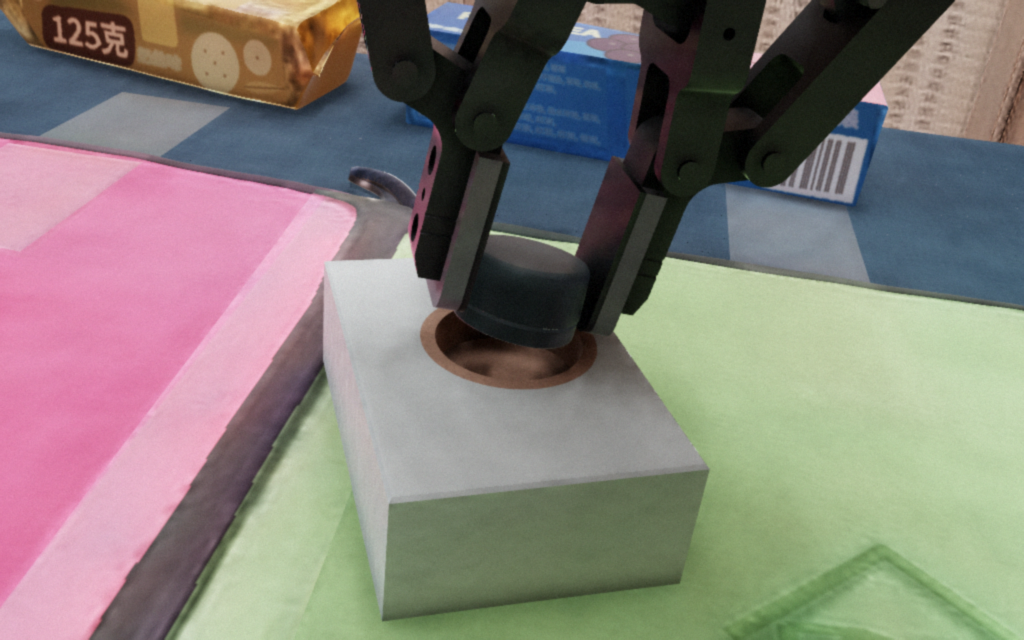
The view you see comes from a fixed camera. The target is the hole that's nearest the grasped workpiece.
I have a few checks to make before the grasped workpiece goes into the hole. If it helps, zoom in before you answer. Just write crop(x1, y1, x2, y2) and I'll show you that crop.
crop(340, 200, 610, 470)
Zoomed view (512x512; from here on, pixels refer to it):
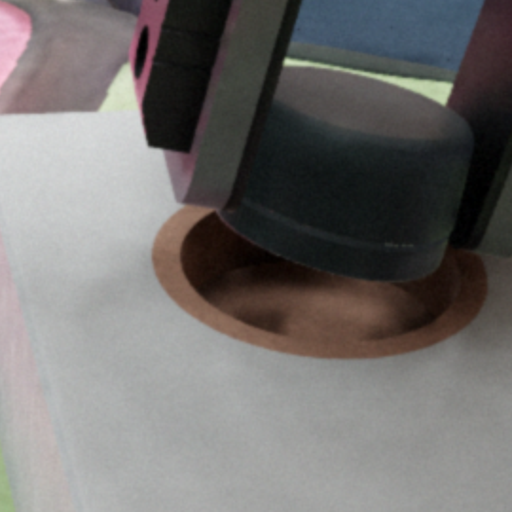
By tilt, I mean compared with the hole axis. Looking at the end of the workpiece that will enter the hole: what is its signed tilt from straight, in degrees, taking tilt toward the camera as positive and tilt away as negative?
11.1°
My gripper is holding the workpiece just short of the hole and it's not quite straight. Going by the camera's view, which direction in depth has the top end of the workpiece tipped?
Away from the camera
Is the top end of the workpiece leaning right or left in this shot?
Right.
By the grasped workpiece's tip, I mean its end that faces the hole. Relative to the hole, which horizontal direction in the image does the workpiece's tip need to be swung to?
Right
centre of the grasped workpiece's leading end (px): (326, 235)
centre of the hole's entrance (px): (320, 263)
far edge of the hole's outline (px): (329, 195)
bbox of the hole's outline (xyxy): [180, 194, 459, 342]
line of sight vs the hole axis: 58.8 deg
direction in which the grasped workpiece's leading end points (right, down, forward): [-0.24, 0.92, 0.32]
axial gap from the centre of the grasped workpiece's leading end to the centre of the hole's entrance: 3.9 mm
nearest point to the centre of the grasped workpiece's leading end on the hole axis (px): (323, 236)
